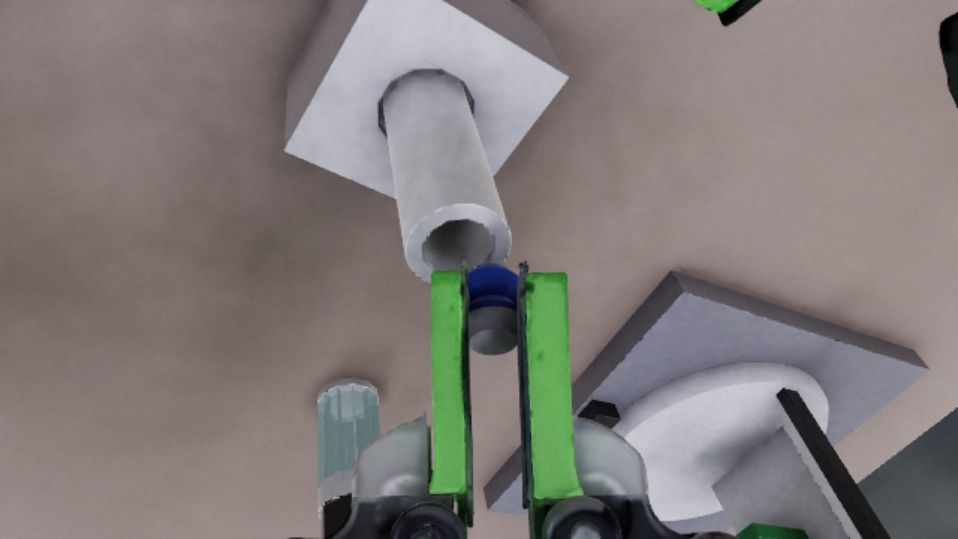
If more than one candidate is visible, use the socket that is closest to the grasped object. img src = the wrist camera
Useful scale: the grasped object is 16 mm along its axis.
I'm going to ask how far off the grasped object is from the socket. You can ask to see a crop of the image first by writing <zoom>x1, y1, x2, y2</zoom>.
<zoom>400, 180, 590, 370</zoom>
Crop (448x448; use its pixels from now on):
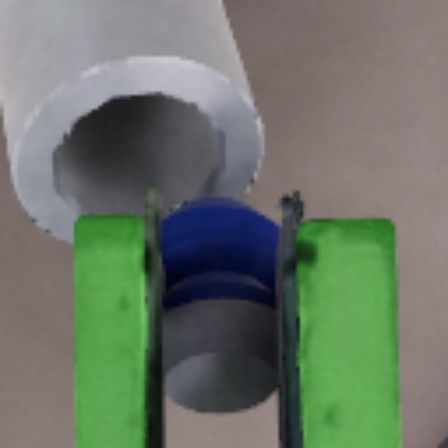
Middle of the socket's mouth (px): (139, 162)
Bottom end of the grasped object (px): (213, 230)
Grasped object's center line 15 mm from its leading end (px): (220, 373)
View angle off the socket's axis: 41°
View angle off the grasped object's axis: 52°
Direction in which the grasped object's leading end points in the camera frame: [-0.03, -0.78, 0.62]
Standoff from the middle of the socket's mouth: 2.2 mm
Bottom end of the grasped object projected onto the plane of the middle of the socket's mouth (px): (208, 214)
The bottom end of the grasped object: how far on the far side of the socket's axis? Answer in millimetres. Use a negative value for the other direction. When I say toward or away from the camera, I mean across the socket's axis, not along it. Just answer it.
8.0
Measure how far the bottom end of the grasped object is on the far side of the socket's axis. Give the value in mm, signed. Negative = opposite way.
8.0
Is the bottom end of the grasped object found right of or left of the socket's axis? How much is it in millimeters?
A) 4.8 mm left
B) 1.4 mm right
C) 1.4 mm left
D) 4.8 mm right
D
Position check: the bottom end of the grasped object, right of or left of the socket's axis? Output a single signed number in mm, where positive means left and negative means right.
-4.8
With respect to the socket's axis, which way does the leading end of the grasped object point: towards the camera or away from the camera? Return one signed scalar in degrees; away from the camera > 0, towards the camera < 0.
-8
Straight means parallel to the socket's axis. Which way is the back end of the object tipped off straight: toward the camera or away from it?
The back end is tipped away from the camera.
